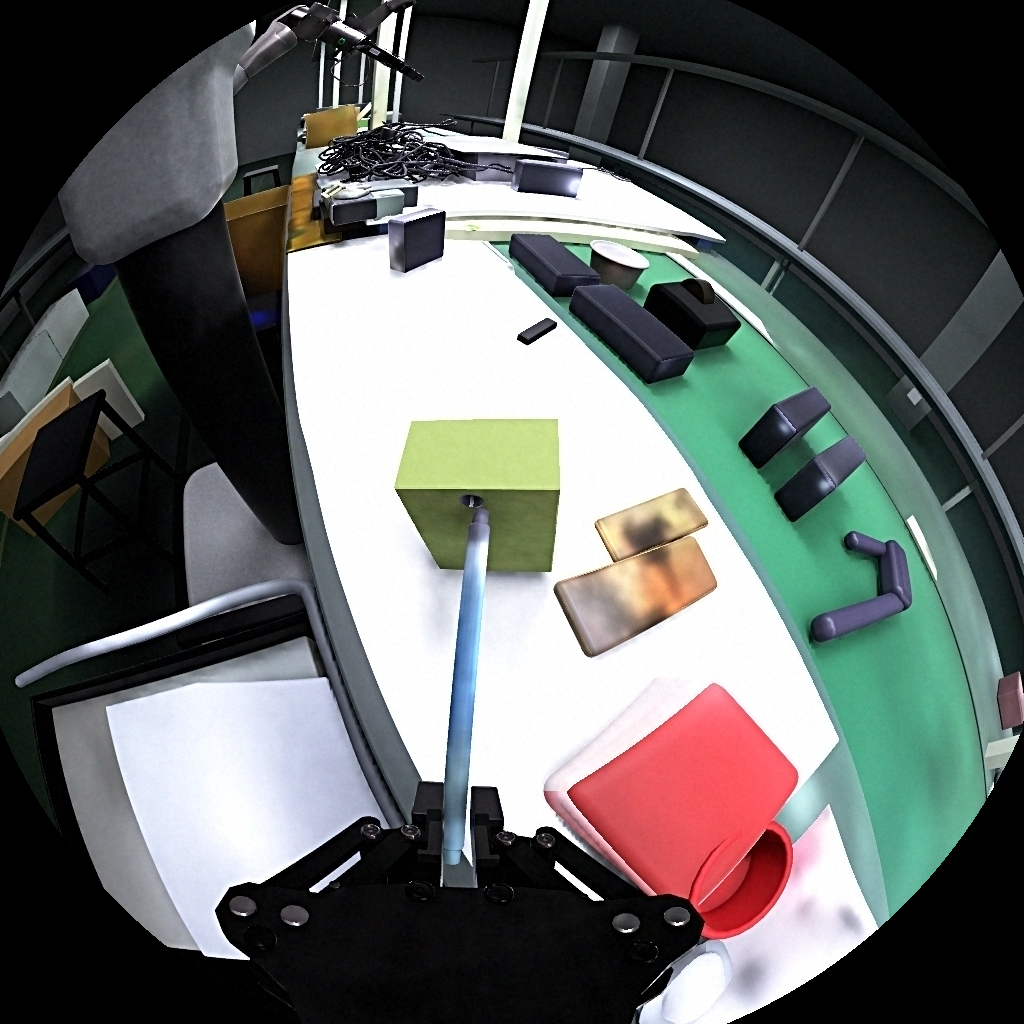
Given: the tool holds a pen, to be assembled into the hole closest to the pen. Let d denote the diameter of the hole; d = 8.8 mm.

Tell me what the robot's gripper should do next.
Tilt the pen's tail end 4° toward the viewer, pivoting on its leading end. Shift the pen 4.2 mm to the left and 1.7 mm toward the viewer. Then guide it straight in.

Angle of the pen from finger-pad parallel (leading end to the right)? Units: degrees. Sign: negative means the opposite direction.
1

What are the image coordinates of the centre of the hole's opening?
(471, 501)

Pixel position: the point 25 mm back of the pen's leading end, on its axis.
(474, 573)

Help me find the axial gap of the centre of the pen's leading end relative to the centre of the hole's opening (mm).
3.2

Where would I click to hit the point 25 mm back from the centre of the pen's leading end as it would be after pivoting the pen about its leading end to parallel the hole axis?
(475, 571)

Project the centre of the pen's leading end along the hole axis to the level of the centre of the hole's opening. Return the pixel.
(482, 504)
